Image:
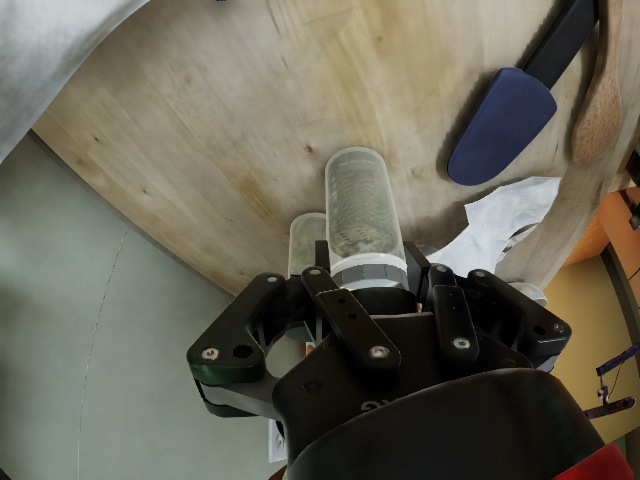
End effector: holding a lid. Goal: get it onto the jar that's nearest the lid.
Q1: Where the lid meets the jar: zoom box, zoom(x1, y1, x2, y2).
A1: zoom(310, 220, 470, 380)
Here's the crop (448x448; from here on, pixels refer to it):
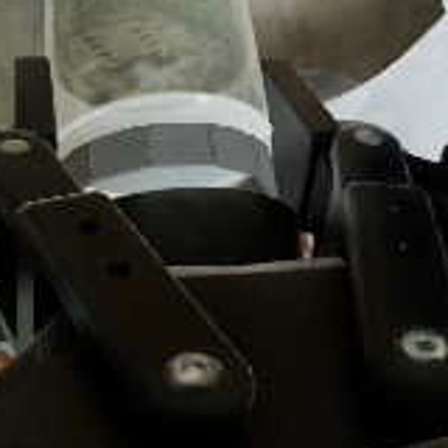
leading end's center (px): [168, 244]
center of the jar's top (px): [166, 212]
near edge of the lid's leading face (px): [162, 188]
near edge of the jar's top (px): [161, 164]
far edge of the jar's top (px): [169, 250]
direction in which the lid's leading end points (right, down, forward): [-0.01, -0.81, 0.58]
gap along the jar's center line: 8.2 mm
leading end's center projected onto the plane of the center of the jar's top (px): [164, 205]
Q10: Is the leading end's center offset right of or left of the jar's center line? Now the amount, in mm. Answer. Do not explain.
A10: left, 0.2 mm
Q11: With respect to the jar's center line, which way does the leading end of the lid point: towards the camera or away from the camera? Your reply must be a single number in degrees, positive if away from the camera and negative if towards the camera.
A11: 1
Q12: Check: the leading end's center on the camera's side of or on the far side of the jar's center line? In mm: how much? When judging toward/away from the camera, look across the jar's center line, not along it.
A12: camera's side, 3.7 mm
